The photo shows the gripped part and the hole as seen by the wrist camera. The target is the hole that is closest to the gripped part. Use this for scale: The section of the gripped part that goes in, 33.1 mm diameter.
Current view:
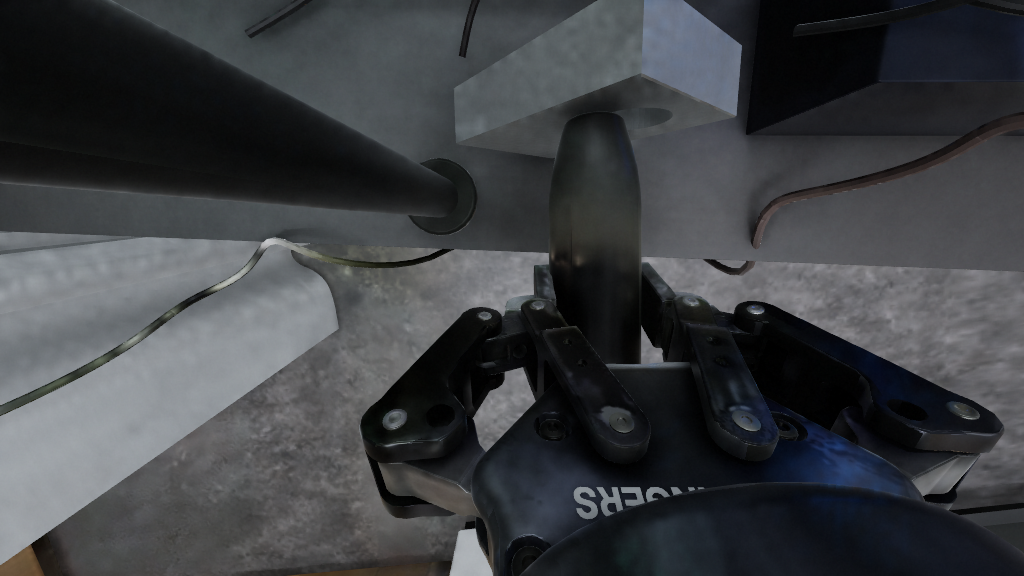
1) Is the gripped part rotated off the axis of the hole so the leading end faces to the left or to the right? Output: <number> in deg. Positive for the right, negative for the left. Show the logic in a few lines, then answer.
Leading end at (593, 121)
50 mm back along its center line: (593, 240)
If it were straight, that would be at (591, 241)
The difference has a component of 3.1 px to the right
At about 2.33 px/mm, that's 3.1 / 2.33 = 1.3 mm
Its rear end leans asin(1.3 / 50) = 1° that way, so its leading end points to the left
=> -1
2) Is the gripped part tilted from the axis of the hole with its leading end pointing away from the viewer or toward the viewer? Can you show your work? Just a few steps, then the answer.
If it were straight, the gripped part would be seen about 75° from end-on
It's seen about 70° from end-on
Its rear end leans 75 - 70 = 5° toward the viewer, so its leading end points away from the viewer
=> away
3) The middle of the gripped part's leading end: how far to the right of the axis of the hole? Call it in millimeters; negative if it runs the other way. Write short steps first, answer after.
Leading end at (593, 121), hole at (631, 120)
Gap along the axis ≈ 3.2 mm
Pushed straight in, it lands at (593, 113)
Its miss has a component of 38.3 px to the left
Scale that way ≈ 2.4 px/mm
Offset = 38.3 / 2.4 = 16.0 mm
=> -16.0
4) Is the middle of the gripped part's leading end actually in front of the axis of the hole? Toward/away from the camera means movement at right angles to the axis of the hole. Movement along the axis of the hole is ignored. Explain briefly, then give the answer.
Leading end at (593, 121), hole at (631, 120)
Gap along the axis ≈ 3.2 mm
Pushed straight in, it lands at (593, 113)
Its miss has a component of 9.9 px toward the viewer
Scale that way ≈ 0.67 px/mm
Offset = 9.9 / 0.67 = 14.8 mm
=> yes
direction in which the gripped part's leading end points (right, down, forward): [-0.02, -1.00, -0.07]
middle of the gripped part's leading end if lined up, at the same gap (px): (631, 127)
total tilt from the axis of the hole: 5 degrees
